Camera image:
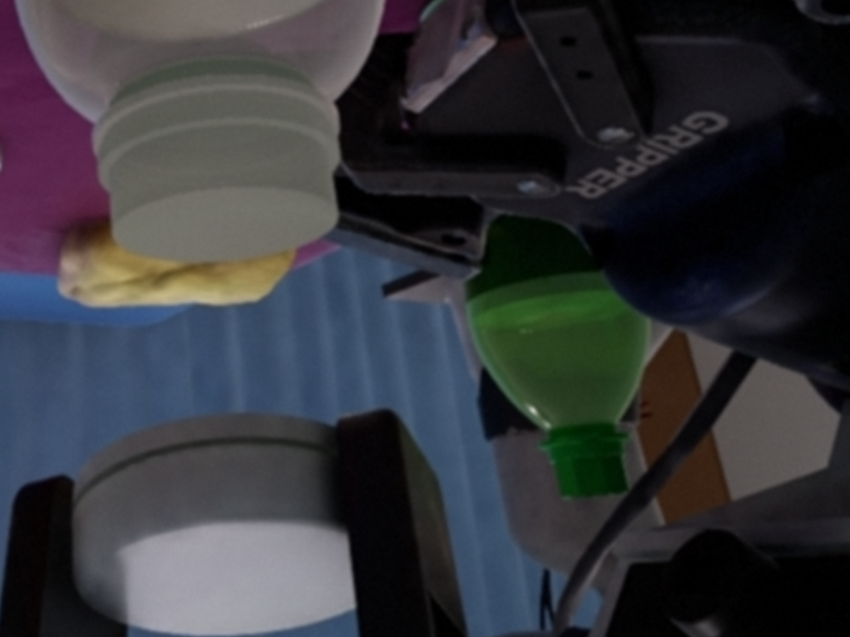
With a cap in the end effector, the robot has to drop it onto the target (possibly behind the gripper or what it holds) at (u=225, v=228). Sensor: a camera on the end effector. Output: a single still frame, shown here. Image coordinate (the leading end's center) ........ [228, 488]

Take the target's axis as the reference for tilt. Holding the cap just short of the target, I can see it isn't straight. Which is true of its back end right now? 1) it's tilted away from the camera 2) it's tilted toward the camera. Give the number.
2
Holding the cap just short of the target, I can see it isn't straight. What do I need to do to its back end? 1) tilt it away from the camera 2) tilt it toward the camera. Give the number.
1
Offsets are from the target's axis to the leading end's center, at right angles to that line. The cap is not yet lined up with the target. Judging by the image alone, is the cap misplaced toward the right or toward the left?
Toward the left
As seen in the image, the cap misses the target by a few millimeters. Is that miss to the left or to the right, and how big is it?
To the left, 3 mm
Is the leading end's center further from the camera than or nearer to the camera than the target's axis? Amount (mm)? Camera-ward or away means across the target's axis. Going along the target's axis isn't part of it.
12 mm nearer
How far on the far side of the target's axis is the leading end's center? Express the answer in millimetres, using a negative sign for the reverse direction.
-12
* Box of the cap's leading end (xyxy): [73, 412, 382, 549]
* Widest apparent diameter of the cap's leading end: 309 px
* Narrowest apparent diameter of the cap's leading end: 135 px
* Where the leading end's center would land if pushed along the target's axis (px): [205, 203]
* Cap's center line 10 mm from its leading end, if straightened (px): [235, 573]
